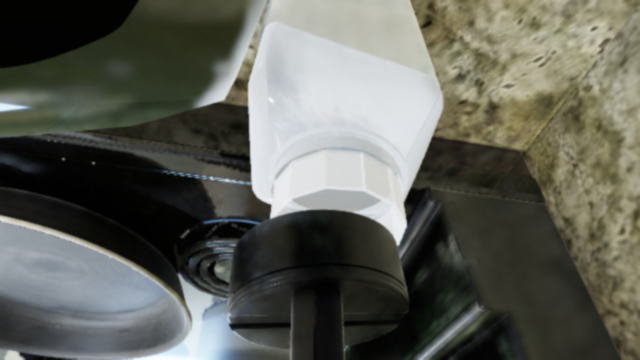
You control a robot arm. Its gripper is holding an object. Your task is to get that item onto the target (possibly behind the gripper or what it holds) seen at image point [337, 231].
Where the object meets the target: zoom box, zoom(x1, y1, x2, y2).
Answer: zoom(190, 70, 480, 360)
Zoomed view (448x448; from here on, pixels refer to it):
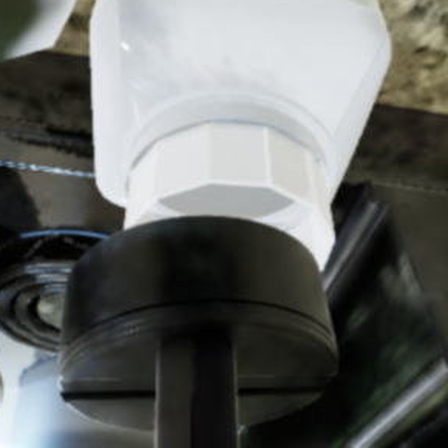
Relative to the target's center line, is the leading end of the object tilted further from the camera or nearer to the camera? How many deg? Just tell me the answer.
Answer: nearer, 1 degree
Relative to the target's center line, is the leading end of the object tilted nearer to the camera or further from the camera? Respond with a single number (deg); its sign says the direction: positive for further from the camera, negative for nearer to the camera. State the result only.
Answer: -1
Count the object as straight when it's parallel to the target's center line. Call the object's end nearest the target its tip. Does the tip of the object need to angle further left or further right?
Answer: Further right
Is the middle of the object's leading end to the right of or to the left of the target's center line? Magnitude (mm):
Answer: left, 7.6 mm
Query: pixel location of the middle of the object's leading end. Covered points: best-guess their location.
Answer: [193, 289]
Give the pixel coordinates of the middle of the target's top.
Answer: [227, 249]
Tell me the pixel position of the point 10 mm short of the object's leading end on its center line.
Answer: [196, 332]
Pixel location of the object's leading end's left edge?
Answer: [67, 297]
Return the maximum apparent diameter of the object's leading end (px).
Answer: 254 px
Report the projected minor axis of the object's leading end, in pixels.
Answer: 131 px
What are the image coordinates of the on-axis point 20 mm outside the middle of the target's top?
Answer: [228, 327]
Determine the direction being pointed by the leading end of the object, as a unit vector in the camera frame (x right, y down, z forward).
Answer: [-0.06, -0.75, 0.66]
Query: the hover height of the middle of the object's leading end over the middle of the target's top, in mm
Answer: 11.0 mm
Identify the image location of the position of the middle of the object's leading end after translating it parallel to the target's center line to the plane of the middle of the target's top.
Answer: [195, 248]
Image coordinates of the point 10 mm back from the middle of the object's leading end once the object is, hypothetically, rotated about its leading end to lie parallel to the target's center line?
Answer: [192, 331]
